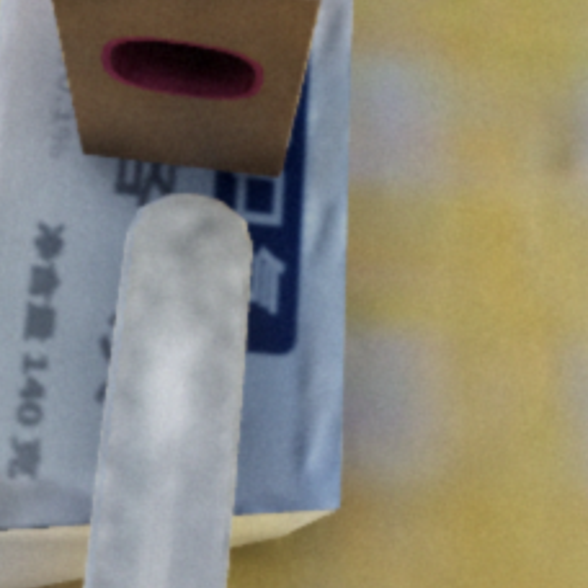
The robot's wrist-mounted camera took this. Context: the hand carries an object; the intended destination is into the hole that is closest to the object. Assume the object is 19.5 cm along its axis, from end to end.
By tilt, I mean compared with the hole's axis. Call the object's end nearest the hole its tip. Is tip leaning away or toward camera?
away
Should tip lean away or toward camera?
toward
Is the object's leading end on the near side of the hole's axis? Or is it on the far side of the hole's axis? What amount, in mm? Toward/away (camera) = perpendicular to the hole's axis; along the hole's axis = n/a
far side, 6.1 mm
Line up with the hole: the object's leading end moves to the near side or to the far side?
near side
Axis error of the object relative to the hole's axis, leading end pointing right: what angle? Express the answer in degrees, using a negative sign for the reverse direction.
1
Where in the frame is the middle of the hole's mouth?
(182, 69)
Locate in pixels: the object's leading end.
(195, 197)
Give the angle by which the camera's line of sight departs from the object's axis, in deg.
62°
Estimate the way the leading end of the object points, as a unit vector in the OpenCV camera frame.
[0.10, -0.96, 0.28]
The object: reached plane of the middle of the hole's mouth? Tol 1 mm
no
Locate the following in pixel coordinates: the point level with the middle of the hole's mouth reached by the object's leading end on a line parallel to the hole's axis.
(206, 103)
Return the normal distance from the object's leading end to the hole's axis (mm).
6.9 mm
